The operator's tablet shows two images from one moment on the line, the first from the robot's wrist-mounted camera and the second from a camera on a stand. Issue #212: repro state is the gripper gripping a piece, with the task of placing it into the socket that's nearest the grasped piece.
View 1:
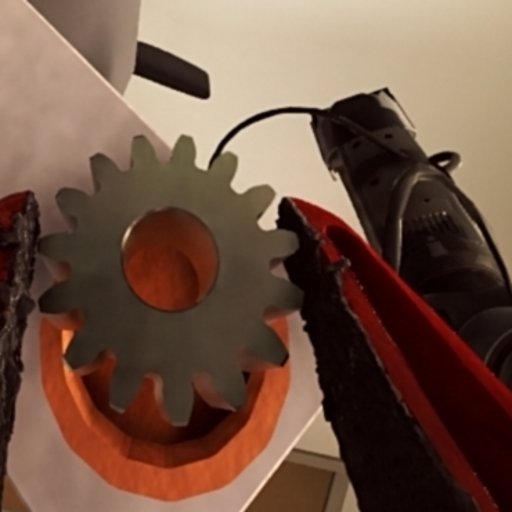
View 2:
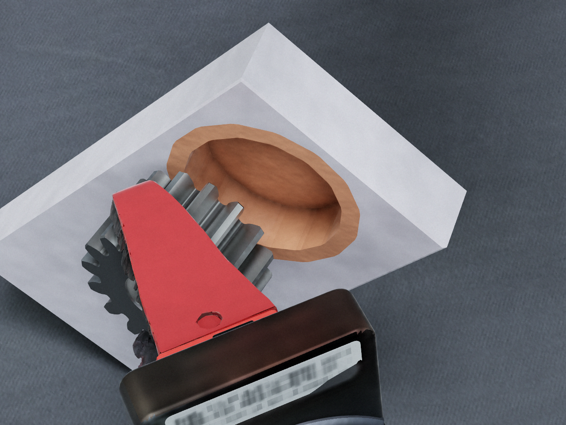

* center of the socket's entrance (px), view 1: [162, 339]
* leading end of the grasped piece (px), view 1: [161, 284]
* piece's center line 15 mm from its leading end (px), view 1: [165, 269]
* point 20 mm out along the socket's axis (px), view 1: [162, 352]
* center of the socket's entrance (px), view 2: [262, 195]
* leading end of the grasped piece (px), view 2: [203, 231]
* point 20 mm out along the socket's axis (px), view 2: [235, 254]
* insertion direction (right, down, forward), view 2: [0.33, -0.75, 0.58]
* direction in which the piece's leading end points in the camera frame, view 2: [0.49, -0.66, 0.56]
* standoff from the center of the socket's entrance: 14.8 mm
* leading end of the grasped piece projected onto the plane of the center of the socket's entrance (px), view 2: [224, 189]
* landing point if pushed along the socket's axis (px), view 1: [161, 283]
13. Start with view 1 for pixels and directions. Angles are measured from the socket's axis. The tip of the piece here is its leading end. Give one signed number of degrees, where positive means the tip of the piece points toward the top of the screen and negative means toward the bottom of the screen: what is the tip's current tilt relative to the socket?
-10
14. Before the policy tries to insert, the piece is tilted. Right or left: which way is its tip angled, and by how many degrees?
Left, 4 degrees
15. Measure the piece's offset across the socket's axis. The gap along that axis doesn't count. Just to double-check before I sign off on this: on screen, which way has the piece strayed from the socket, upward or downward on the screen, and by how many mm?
Upward, 10.9 mm
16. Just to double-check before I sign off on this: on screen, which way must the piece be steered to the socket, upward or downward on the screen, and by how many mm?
Downward, 10.9 mm
